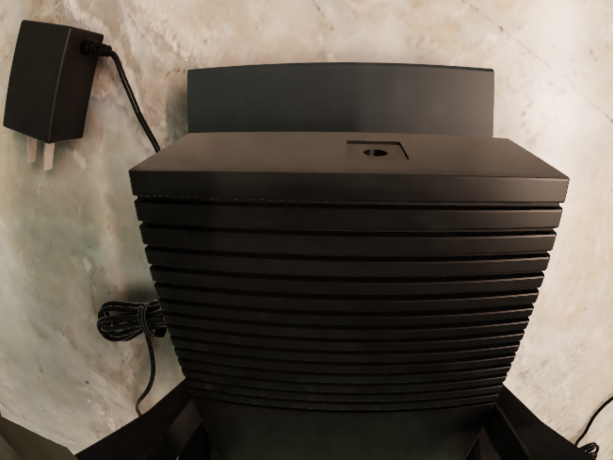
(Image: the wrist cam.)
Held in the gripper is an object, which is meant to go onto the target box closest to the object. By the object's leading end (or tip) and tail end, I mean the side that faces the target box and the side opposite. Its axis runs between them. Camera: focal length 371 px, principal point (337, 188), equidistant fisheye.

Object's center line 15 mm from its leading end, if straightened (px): (343, 411)
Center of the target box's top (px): (339, 298)
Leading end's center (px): (343, 375)
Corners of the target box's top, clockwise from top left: (185, 68), (495, 67), (447, 436), (232, 434)

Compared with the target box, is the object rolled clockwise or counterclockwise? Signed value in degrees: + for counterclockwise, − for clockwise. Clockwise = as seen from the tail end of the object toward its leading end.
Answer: -0.8

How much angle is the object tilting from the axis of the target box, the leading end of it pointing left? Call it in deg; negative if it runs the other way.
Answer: -0.4
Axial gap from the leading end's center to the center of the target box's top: 29.8 mm
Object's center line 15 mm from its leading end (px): (342, 416)

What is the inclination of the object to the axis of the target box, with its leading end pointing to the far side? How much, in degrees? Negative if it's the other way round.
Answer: -8.9

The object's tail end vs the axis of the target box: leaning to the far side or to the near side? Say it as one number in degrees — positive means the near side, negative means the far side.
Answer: -8.9
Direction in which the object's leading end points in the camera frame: [0.03, -0.36, 0.93]

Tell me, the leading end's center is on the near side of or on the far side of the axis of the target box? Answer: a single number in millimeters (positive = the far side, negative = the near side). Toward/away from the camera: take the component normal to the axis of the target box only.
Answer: 9.8

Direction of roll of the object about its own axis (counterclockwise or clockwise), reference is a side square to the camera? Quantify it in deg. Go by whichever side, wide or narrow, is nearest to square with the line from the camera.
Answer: 0.5° clockwise
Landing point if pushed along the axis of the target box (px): (343, 322)
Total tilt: 8.9°
